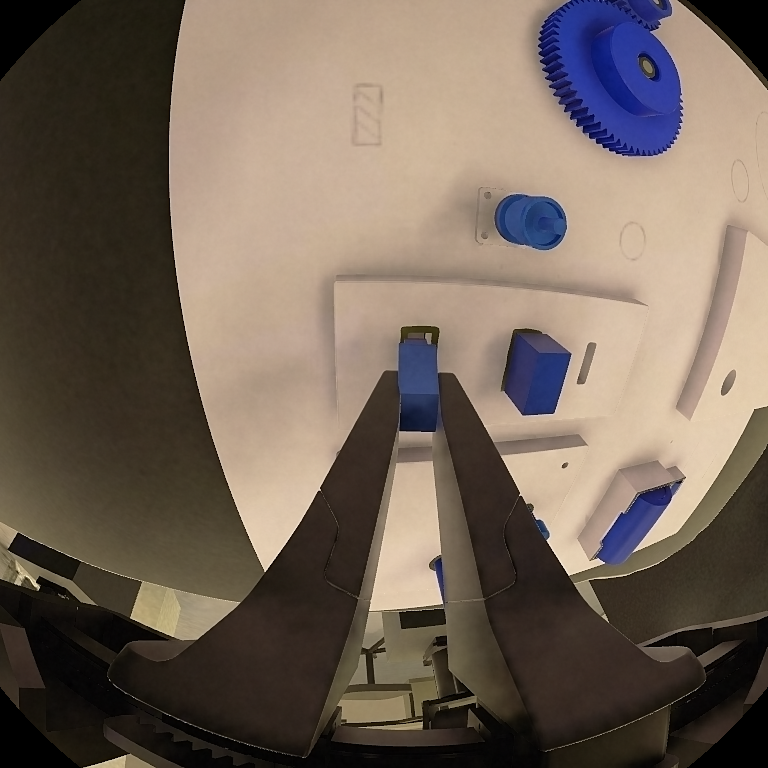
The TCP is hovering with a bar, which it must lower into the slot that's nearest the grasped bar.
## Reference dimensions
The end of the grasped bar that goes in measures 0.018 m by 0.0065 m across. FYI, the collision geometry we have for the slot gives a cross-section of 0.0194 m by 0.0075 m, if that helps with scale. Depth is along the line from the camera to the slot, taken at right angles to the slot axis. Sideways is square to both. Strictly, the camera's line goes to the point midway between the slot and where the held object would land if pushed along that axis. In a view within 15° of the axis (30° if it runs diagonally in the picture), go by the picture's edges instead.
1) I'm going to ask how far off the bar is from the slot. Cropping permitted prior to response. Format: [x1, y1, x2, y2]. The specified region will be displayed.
[350, 310, 490, 450]
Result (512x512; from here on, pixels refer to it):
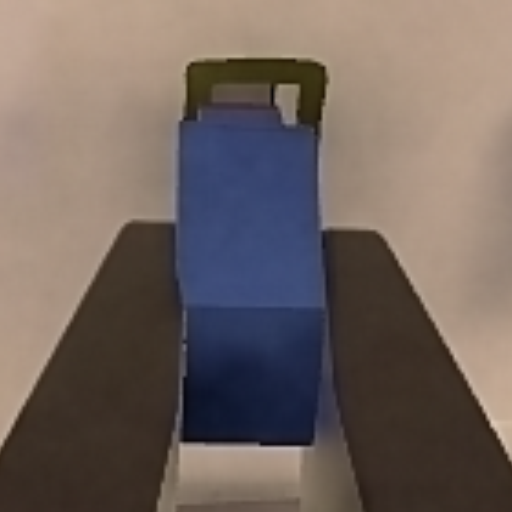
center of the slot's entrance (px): (248,192)
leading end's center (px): (237,210)
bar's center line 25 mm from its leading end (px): (248,365)
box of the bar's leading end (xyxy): [196, 102, 280, 312]
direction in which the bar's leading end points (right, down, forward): [0.05, -0.42, 0.90]
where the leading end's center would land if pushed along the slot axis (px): (228,187)
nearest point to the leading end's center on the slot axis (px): (258,215)
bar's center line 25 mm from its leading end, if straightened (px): (306,389)
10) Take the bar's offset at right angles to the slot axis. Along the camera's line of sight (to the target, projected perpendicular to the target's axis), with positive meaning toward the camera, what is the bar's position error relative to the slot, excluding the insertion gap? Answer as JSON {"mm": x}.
{"mm": 1.1}
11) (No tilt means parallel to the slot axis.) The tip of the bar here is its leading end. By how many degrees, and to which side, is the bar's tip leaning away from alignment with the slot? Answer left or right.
6 degrees, right
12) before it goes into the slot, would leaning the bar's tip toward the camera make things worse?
no
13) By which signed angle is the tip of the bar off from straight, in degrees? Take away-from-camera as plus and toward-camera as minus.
+7°
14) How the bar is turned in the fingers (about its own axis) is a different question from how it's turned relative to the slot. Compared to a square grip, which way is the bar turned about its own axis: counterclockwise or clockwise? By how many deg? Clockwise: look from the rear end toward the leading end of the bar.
counterclockwise, 2°
